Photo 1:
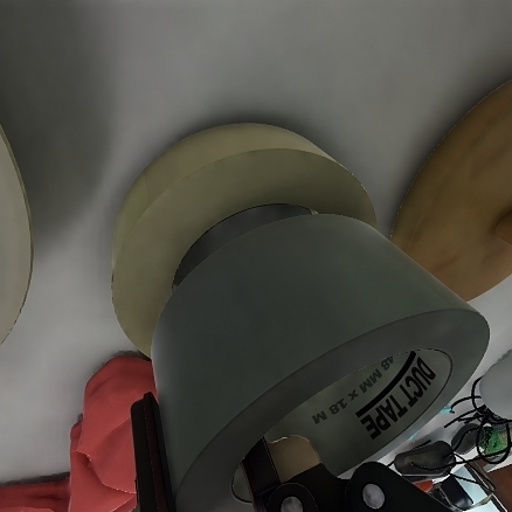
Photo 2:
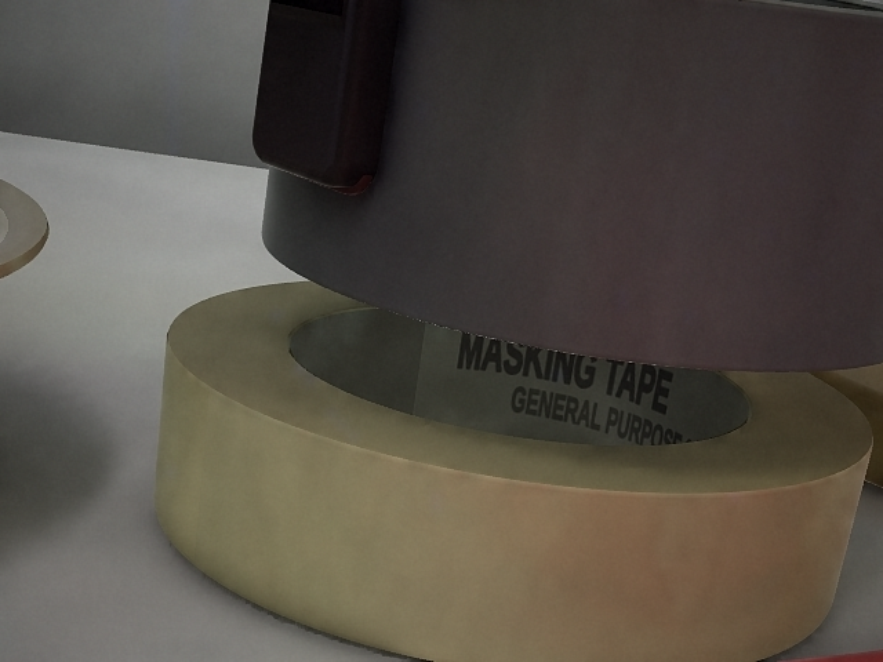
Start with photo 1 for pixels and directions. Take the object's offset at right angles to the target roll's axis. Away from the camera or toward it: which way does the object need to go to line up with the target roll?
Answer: toward
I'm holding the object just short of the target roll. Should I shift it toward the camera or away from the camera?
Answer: I should shift it toward the camera.
